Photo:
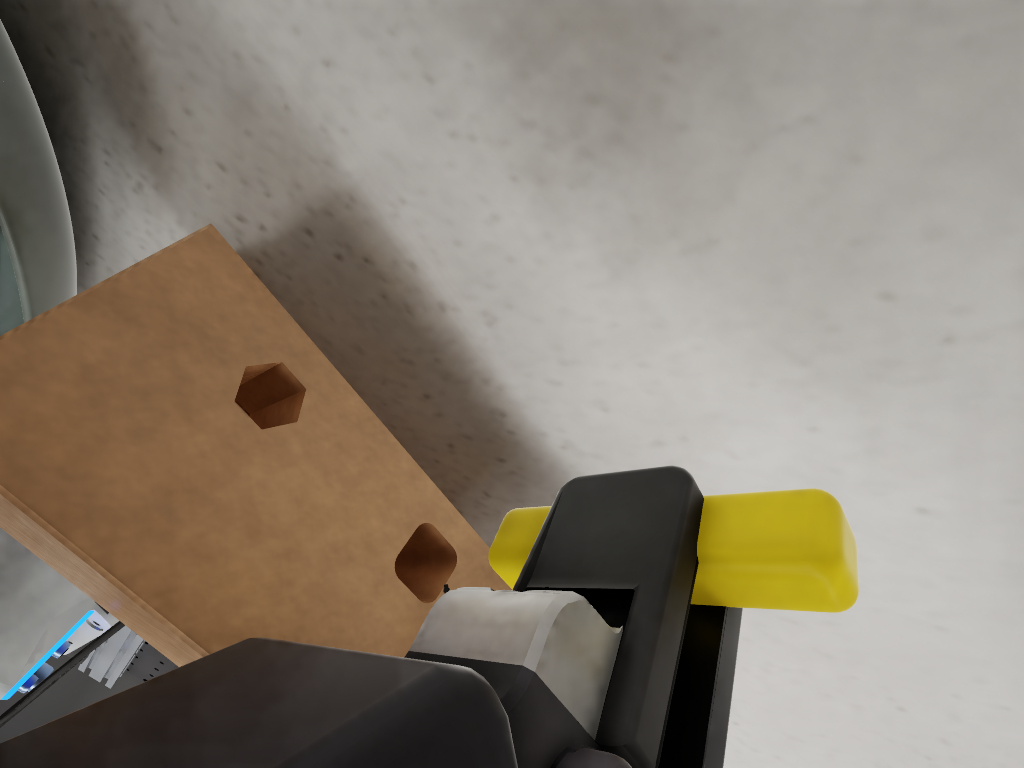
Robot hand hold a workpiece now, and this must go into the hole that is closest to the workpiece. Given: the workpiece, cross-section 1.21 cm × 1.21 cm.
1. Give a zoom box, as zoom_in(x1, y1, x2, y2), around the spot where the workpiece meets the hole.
zoom_in(240, 198, 810, 768)
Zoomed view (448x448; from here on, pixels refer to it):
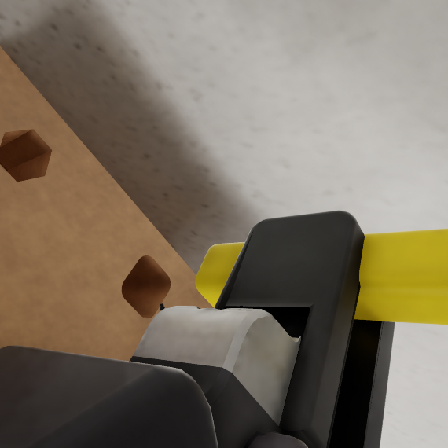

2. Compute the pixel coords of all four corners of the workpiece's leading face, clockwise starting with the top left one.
(207, 241), (232, 271), (215, 314), (187, 284)

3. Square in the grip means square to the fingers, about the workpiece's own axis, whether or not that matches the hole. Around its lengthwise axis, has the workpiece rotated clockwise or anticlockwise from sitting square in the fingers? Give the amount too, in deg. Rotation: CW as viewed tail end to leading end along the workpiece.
5° anticlockwise

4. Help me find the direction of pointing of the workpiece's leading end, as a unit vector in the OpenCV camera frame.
[-0.77, 0.19, 0.62]

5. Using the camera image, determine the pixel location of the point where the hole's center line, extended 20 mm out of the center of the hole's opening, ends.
(194, 286)

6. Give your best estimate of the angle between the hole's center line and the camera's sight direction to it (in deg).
37

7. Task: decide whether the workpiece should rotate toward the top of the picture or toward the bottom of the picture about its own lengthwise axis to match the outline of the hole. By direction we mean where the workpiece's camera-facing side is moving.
Up

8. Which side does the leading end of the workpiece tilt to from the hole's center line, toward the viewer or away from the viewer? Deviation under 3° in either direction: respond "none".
Toward

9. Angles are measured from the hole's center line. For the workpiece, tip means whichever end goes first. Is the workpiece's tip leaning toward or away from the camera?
It's leaning toward the camera.

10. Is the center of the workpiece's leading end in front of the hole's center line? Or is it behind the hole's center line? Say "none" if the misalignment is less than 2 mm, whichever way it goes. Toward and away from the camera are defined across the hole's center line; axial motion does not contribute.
In front

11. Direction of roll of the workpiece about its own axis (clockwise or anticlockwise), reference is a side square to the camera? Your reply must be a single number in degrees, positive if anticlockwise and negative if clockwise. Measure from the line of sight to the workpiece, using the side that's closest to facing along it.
-35

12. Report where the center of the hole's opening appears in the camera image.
(147, 286)

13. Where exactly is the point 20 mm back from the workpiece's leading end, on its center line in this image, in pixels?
(289, 277)

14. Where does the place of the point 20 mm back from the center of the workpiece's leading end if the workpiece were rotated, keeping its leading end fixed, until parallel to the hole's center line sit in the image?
(284, 276)

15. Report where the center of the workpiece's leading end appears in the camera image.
(211, 277)

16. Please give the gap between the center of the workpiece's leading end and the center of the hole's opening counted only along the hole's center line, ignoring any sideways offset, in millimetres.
34.5

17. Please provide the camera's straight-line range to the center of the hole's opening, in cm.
13.4 cm
